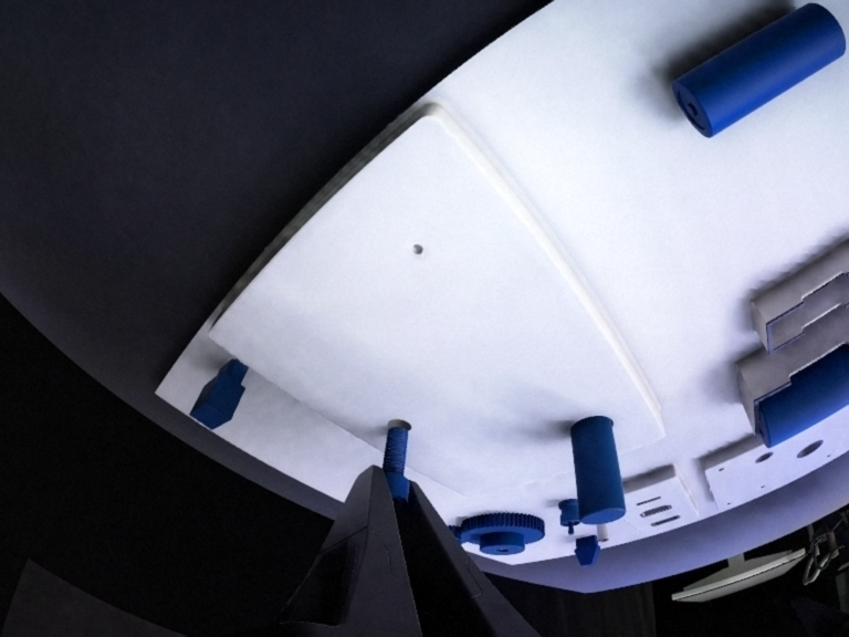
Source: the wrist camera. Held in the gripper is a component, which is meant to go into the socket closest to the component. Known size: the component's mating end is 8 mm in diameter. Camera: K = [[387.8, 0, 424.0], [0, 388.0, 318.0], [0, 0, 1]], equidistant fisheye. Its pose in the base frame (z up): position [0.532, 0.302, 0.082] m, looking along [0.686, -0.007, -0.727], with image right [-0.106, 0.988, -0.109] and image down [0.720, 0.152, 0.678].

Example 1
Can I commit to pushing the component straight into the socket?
Not yet. Swing the component's tail end 2° left, pivoting on its leading end. Move the component 4 mm to the near side. Then slide it straight in.

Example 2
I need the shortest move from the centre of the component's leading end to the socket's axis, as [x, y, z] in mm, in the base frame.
[-3.7, 0.2, 0.0]

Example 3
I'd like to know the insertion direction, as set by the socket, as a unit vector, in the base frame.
[0.00, 0.00, -1.00]

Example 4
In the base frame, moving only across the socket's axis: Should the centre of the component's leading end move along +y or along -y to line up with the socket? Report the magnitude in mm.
0 mm
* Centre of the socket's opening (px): [399, 426]
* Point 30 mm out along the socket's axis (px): [386, 499]
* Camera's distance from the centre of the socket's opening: 14.9 cm

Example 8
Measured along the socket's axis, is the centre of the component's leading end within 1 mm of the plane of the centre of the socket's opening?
Yes
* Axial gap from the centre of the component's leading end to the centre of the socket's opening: 1 mm
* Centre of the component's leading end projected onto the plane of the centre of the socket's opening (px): [398, 430]
